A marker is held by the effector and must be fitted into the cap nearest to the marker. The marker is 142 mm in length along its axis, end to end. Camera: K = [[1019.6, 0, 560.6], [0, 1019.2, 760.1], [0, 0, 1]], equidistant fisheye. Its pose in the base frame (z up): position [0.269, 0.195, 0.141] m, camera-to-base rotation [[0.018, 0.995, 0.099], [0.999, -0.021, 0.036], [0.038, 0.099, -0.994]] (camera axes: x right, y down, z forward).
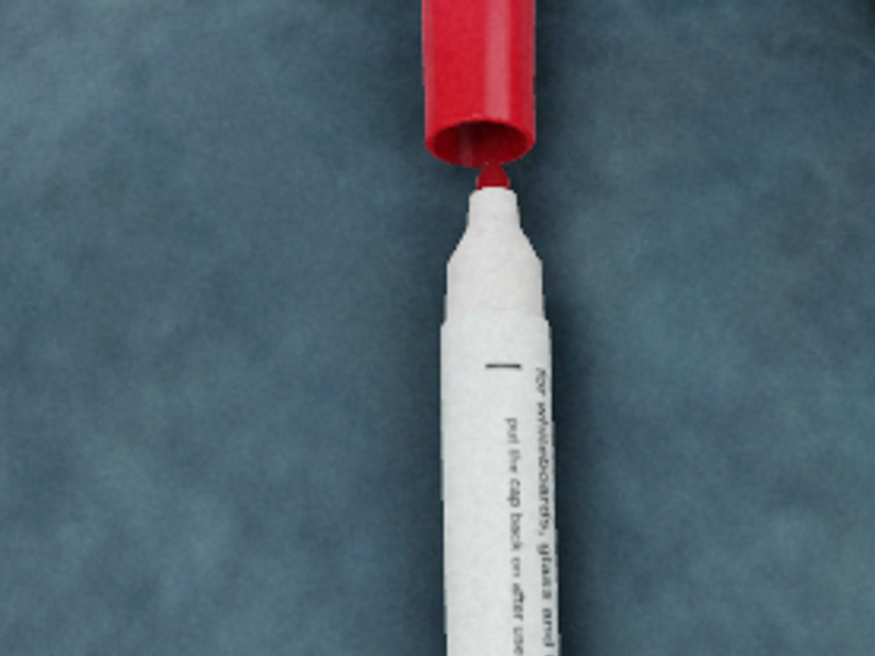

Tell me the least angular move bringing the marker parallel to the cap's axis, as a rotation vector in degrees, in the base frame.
[0, 1, 1]
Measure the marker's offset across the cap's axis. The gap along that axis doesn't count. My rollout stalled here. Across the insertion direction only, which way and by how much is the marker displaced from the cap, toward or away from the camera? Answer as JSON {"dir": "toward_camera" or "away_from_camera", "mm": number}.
{"dir": "away_from_camera", "mm": 1.5}
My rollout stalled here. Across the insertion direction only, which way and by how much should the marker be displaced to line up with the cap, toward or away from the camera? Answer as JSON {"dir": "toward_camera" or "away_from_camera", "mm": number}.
{"dir": "toward_camera", "mm": 1.5}
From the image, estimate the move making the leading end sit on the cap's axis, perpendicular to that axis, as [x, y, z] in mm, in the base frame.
[0.0, -1.7, 1.5]
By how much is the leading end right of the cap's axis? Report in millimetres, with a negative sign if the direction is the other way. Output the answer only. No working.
1.7
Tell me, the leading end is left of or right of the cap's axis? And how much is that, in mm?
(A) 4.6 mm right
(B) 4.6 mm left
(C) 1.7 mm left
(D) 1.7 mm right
D
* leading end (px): (492, 162)
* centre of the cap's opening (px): (480, 144)
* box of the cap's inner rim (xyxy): [432, 121, 527, 165]
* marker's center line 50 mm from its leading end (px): (498, 498)
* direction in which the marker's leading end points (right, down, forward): [-0.03, -1.00, -0.08]
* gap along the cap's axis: 2.3 mm
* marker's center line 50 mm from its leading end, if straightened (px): (502, 499)
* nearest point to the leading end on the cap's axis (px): (480, 157)
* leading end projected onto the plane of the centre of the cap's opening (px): (492, 148)
